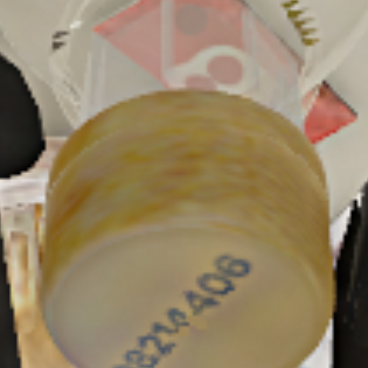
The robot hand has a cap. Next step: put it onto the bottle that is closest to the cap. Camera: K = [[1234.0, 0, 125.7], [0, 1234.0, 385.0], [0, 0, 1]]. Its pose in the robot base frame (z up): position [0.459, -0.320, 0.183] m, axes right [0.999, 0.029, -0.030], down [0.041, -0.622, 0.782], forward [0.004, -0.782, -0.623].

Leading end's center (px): (186, 196)
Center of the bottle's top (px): (188, 164)
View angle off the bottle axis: 41°
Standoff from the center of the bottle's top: 1 mm
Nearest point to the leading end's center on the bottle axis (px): (188, 171)
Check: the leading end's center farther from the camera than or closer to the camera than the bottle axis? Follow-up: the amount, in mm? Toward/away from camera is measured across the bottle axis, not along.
3 mm farther
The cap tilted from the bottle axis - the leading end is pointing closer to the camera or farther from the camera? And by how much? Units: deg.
2° closer
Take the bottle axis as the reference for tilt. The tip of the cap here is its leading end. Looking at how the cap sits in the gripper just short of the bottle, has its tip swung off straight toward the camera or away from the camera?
Its tip has swung 2° toward the camera.
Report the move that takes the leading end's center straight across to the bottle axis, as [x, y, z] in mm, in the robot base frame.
[0.1, 3.3, 0.0]
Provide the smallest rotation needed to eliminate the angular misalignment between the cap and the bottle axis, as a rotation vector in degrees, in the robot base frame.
[-2, 0, 0]
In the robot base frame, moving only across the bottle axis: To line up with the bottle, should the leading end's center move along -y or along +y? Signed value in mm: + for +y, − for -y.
3
